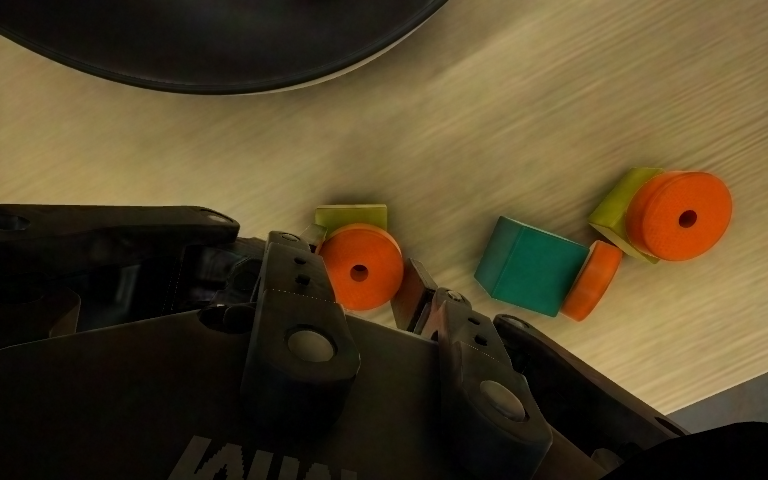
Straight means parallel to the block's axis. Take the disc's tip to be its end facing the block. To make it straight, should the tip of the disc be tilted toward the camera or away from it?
The tip should be tilted 5° away from the camera.
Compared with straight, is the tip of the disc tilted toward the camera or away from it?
The tip is tilted 5° toward the camera.
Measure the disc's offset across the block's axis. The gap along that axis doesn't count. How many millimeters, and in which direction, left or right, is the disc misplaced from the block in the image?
5.2 mm, right
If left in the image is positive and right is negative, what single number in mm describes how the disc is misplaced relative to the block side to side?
-5.2 mm
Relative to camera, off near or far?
Far
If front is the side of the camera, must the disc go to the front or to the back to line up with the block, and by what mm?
To the front, 7.8 mm.
